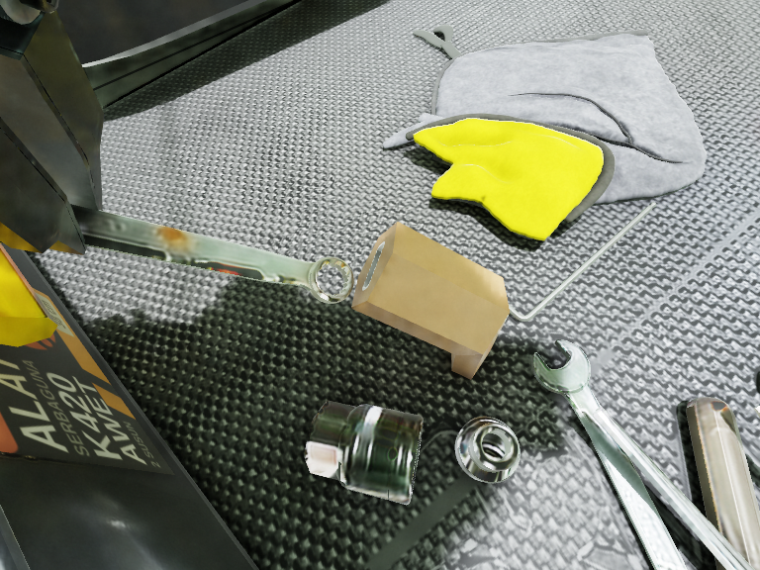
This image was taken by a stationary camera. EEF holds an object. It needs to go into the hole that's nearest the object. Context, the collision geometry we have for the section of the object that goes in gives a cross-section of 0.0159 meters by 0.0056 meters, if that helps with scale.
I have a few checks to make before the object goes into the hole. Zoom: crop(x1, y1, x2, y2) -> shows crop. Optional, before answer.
crop(170, 110, 460, 400)
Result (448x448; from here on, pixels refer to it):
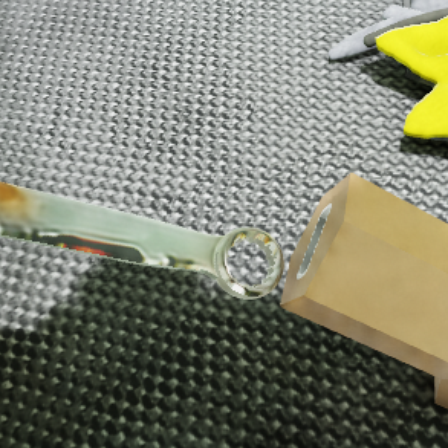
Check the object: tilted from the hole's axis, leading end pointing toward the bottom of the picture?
No
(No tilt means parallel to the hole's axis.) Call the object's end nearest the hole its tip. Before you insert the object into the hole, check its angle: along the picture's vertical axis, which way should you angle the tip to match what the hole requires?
Down
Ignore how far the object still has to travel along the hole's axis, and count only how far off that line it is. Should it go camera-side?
Yes.
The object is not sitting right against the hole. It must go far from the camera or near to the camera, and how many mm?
Near to the camera, by 4 mm.
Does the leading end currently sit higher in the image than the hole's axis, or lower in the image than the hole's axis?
Lower
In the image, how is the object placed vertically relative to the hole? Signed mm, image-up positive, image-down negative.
-9 mm
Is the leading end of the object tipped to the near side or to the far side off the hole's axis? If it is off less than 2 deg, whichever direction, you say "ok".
Far side
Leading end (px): (281, 271)
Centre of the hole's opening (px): (314, 241)
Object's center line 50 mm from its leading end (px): (40, 211)
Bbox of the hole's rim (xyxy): [298, 207, 330, 275]
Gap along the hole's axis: 3 mm
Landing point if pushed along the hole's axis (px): (292, 276)
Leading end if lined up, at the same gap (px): (302, 235)
